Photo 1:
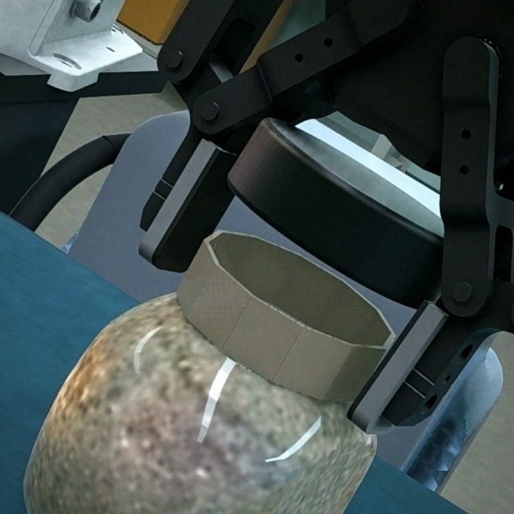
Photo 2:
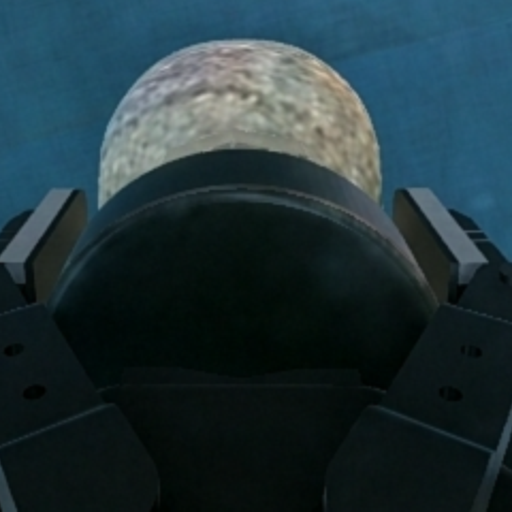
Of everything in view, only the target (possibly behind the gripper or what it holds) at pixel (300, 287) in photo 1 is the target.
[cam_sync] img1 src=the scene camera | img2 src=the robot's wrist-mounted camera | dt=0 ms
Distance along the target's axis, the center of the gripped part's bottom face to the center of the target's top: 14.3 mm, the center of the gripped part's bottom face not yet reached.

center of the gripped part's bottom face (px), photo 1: (327, 244)
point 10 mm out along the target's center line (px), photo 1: (318, 257)
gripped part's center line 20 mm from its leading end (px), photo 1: (368, 182)
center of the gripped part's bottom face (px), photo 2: (240, 315)
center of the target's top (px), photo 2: (242, 283)
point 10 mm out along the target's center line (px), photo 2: (242, 303)
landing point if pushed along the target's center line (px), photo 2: (239, 284)
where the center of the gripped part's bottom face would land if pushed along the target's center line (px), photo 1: (302, 288)

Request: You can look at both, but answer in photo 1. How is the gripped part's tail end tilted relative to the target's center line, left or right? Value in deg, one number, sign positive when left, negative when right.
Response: -3.1

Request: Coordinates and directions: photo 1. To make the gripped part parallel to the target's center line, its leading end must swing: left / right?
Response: right

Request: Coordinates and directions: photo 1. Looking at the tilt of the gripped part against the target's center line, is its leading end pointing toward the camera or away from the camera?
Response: toward

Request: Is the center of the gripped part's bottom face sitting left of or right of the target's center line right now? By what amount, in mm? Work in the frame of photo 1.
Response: right, 0.6 mm

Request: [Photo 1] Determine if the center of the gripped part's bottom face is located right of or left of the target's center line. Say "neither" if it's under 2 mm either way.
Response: neither
